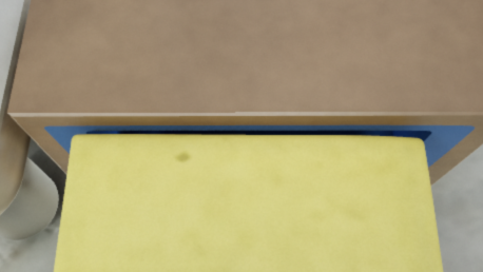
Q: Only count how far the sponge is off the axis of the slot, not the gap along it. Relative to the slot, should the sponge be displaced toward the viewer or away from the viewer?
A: Away from the viewer
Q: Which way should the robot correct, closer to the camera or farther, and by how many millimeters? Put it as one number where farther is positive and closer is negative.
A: +6 mm
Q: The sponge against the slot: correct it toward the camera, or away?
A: away
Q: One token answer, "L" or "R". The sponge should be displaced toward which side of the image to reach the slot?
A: R
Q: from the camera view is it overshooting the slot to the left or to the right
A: to the left
